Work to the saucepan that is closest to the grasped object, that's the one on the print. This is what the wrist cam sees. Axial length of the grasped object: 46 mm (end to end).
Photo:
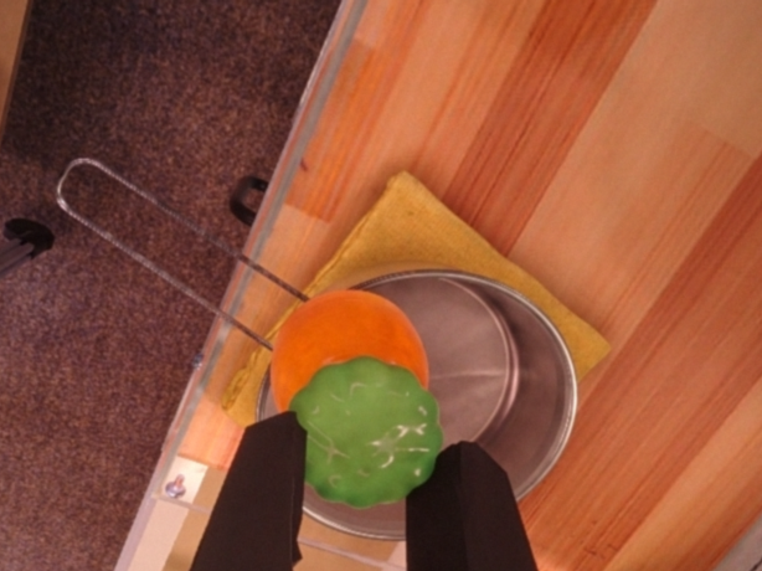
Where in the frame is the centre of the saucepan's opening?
(417, 422)

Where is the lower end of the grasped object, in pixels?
(346, 361)

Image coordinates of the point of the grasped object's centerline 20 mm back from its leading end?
(353, 396)

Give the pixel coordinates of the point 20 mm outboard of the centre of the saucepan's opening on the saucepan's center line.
(432, 460)

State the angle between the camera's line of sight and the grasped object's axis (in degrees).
23

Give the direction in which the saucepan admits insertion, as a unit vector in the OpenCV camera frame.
[-0.07, -0.41, 0.91]

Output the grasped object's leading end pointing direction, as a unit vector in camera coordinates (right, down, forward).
[-0.05, -0.37, 0.93]

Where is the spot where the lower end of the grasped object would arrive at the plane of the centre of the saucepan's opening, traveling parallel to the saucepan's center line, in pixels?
(340, 334)

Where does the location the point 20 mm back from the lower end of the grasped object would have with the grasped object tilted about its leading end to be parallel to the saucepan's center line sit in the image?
(355, 399)

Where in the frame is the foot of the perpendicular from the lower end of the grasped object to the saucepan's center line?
(431, 456)

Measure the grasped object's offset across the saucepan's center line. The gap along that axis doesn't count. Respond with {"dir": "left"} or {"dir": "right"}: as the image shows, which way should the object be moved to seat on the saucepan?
{"dir": "right"}

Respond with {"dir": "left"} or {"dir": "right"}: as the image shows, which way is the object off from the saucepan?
{"dir": "left"}

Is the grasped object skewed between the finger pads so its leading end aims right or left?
right

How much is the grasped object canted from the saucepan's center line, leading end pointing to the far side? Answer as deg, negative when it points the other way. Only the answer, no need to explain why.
+3

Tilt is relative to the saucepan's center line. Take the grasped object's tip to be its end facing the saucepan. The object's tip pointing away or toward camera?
away

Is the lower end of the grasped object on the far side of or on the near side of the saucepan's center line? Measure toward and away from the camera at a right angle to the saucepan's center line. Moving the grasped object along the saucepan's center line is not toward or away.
near side

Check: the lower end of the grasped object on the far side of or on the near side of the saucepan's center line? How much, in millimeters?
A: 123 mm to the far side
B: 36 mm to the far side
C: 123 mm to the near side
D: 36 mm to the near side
D

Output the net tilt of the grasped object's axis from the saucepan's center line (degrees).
3
